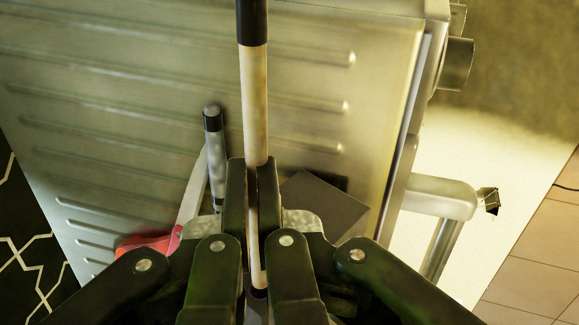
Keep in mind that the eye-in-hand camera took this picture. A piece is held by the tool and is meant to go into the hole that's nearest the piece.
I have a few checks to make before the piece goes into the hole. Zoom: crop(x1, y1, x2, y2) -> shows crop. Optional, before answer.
crop(220, 220, 320, 320)
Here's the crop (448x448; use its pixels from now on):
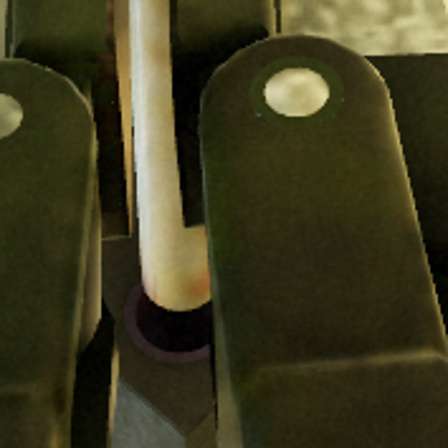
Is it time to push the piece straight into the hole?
Yes. It's lined up and straight, so slide it straight in.
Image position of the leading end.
(181,279)
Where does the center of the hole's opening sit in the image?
(180,312)
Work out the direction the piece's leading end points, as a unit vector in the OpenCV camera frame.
[-0.02, 0.79, 0.61]
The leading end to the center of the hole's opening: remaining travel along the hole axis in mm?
6.4 mm
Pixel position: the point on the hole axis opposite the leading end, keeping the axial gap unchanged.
(180,276)
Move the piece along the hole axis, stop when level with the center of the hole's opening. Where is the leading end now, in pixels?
(182,315)
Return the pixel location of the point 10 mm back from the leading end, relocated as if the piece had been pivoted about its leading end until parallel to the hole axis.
(180,220)
